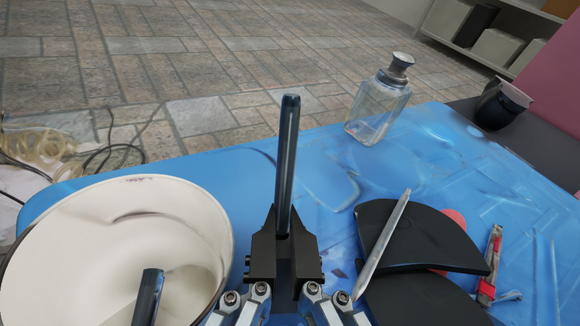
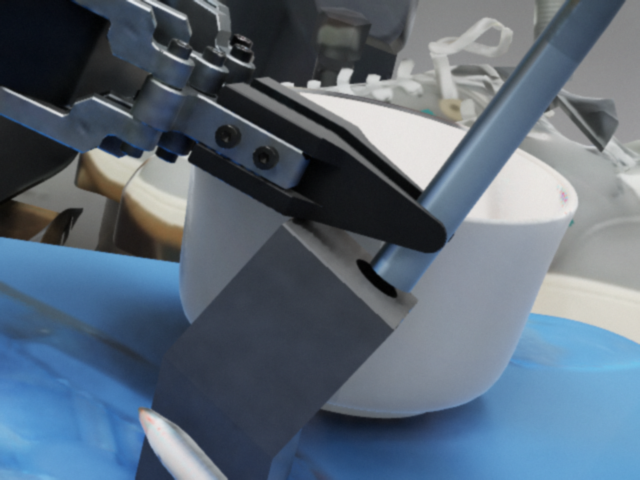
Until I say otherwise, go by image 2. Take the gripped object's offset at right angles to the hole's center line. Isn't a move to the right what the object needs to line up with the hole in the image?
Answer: No
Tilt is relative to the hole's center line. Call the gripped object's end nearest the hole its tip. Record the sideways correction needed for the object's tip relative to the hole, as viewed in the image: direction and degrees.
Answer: Left, 6°
